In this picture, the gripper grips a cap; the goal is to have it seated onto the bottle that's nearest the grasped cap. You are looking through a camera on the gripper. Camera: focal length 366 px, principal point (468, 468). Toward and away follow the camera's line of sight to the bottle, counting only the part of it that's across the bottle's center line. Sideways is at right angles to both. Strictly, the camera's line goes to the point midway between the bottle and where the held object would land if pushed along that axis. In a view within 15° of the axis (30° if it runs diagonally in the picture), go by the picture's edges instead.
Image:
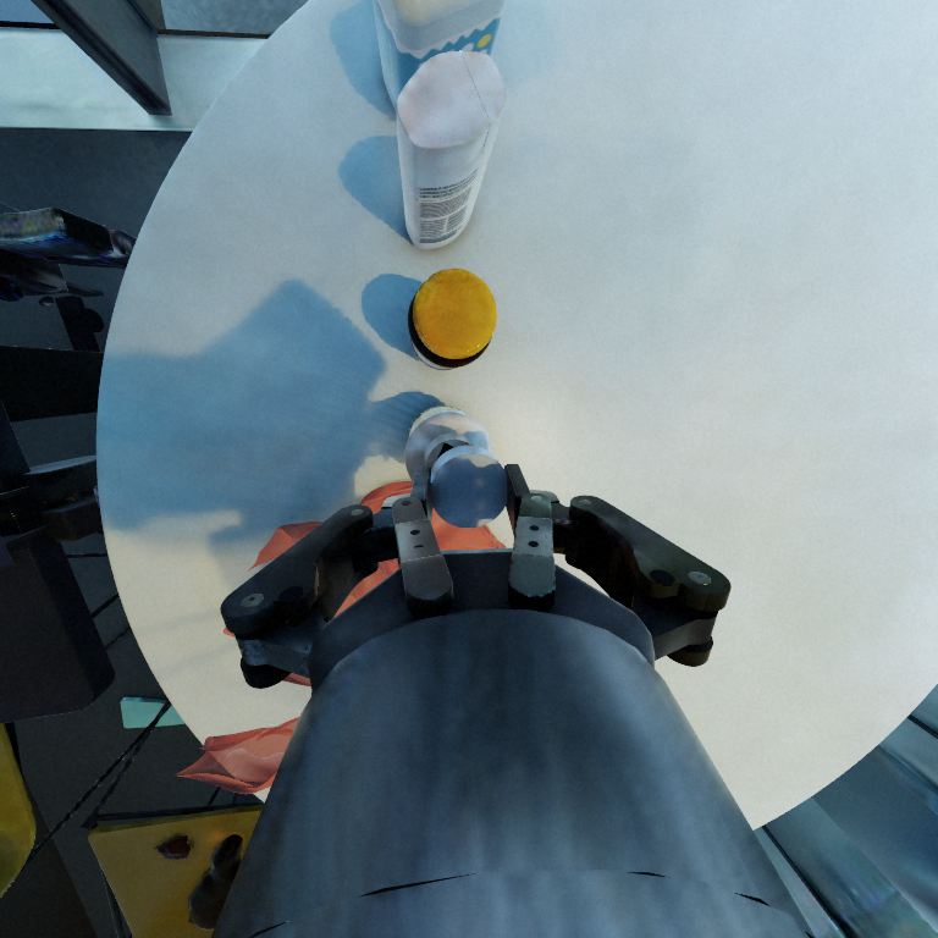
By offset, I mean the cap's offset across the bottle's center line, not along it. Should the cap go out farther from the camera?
No

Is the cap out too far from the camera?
Yes

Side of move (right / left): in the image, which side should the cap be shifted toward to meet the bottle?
Left
